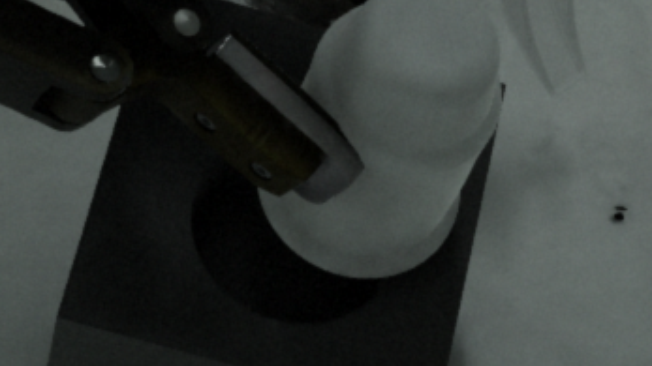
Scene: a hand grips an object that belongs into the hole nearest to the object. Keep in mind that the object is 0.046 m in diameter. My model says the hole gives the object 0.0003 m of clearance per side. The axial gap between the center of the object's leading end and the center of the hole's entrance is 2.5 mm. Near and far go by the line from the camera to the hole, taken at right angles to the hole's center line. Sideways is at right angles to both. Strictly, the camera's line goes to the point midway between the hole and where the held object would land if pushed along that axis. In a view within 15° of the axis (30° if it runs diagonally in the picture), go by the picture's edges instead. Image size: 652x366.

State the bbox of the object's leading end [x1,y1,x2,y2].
[256, 91, 458, 277]
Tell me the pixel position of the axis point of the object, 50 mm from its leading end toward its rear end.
(410, 80)
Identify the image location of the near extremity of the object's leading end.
(320, 268)
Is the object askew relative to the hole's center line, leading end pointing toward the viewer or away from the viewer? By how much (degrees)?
0°
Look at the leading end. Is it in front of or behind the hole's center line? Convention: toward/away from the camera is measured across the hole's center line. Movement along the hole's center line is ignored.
Behind
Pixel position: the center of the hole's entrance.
(296, 224)
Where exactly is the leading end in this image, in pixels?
(358, 182)
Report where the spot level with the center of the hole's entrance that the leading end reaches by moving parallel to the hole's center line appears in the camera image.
(356, 187)
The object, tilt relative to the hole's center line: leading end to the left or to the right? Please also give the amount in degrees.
0°
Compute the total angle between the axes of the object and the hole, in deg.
1°
